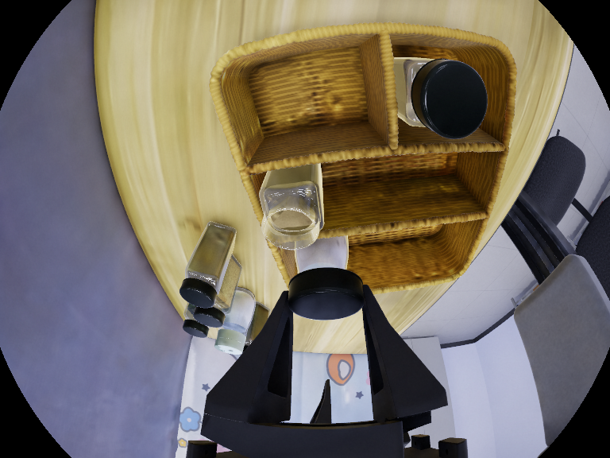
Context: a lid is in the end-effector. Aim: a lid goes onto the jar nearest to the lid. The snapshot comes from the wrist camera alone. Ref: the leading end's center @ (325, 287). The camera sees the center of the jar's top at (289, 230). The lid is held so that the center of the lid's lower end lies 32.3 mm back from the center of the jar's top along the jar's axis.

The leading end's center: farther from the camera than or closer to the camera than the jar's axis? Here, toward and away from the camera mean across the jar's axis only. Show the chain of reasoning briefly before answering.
Leading end at (325, 287), jar at (289, 230)
Gap along the axis ≈ 32.3 mm
Pushed straight on, it lands at (324, 247)
Its miss has a component of 15.3 px farther from the camera
Scale that way ≈ 1.09 px/mm
Offset = 15.3 / 1.09 = 14.0 mm
Final answer: Farther
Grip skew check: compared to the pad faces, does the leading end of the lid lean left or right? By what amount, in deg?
Right, 1°
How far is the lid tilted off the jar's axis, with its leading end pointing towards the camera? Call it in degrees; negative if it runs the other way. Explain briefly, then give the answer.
If it were straight, the lid would be seen about 56° from end-on
It's seen about 62° from end-on
Its rear end leans 62 - 56 = 6° farther from the camera, so its leading end points closer to the camera
Final answer: 6
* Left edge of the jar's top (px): (260, 229)
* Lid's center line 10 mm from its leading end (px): (326, 302)
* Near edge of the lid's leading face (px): (329, 266)
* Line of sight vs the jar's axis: 42°
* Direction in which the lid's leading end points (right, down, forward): [0.03, -0.73, 0.68]
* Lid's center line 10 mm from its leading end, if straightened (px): (326, 301)
